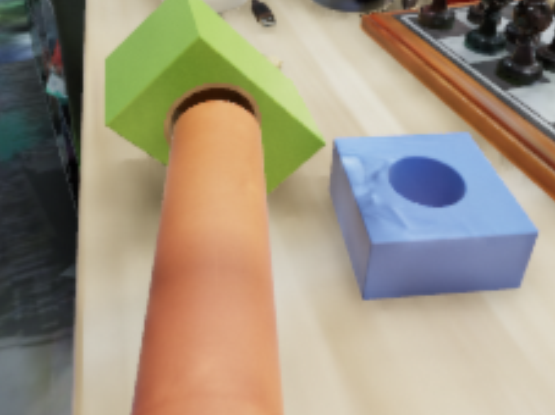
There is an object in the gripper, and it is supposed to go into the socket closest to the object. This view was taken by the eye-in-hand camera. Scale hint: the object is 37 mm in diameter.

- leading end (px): (217, 137)
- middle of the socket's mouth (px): (213, 125)
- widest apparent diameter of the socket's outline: 88 px
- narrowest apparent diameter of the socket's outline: 71 px
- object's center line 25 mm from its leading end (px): (215, 176)
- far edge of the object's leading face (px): (226, 171)
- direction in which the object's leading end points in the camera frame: [-0.05, -0.47, 0.88]
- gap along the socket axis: 26 mm
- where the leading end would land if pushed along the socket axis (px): (207, 103)
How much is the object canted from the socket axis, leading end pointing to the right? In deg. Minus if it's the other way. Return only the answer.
+10.3
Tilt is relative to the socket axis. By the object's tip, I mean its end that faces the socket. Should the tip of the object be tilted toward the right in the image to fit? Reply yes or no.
no
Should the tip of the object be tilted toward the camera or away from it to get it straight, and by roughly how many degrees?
Toward the camera, 2.6°
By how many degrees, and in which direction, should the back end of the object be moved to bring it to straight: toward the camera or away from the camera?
2.6°, away from the camera
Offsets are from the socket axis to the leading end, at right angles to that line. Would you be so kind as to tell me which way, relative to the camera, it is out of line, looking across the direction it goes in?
Toward the camera
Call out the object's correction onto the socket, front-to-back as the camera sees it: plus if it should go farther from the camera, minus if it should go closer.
+12 mm
